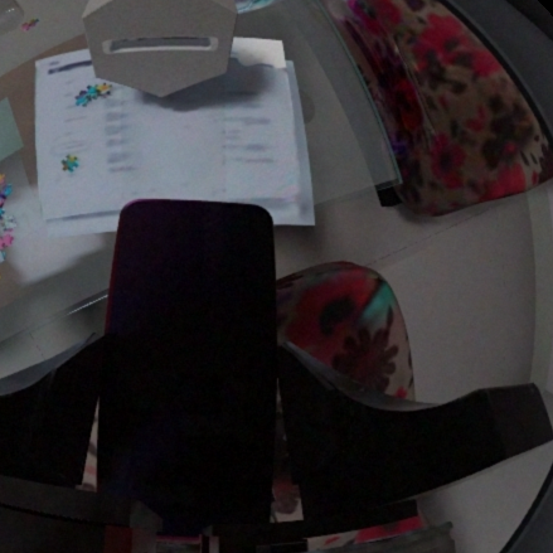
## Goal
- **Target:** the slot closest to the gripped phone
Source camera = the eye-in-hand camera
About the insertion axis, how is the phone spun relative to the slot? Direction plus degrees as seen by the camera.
CCW 2°
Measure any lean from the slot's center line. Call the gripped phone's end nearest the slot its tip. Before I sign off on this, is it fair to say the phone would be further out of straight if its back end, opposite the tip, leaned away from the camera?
No
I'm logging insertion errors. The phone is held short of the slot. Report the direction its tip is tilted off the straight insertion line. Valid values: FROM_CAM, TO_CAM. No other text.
FROM_CAM
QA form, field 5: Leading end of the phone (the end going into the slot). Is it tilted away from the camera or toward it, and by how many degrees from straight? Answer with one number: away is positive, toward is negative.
5°
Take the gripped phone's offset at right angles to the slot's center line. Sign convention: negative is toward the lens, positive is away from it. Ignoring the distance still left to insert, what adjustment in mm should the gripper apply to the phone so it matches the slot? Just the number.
10.0
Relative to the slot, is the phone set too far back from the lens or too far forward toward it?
Too far forward toward the lens, 10.0 mm.
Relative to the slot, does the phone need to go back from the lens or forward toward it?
Back from the lens, 10.0 mm.
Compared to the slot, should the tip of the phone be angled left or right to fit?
Left.
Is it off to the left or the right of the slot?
right
